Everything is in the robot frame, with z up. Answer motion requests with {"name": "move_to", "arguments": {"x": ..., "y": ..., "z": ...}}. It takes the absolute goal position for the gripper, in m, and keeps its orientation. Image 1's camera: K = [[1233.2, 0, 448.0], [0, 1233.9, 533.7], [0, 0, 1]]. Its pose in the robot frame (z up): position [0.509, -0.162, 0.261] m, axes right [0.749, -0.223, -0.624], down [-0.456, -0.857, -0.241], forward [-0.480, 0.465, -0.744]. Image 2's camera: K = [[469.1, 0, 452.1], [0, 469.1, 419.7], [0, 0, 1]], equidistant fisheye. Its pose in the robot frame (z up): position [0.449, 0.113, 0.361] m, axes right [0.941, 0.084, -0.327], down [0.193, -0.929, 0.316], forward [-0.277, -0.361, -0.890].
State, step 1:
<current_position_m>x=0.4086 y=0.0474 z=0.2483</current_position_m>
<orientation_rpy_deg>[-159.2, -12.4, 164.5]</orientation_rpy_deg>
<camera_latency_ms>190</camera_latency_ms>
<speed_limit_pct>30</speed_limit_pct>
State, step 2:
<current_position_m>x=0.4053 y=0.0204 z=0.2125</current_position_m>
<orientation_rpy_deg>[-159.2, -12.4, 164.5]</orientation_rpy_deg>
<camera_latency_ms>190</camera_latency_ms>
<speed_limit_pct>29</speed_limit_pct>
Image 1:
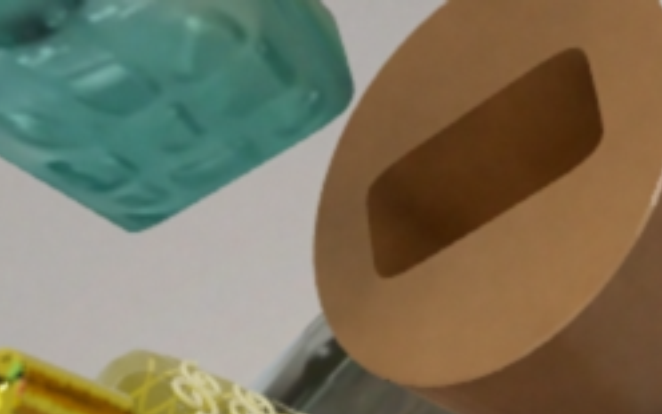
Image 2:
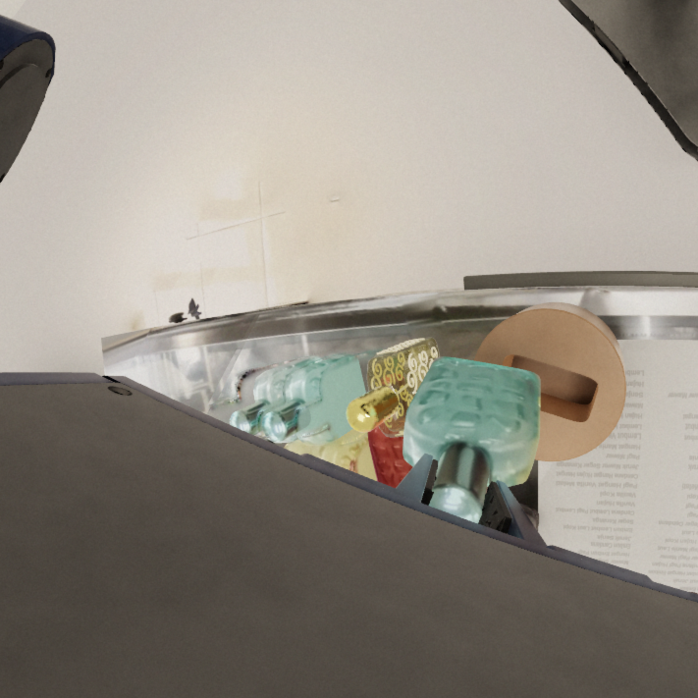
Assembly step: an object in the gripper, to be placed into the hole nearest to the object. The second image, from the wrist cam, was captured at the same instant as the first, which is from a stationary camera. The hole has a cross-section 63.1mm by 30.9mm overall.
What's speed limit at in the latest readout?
29%
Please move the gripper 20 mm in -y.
{"name": "move_to", "arguments": {"x": 0.4053, "y": 0.0004, "z": 0.2125}}
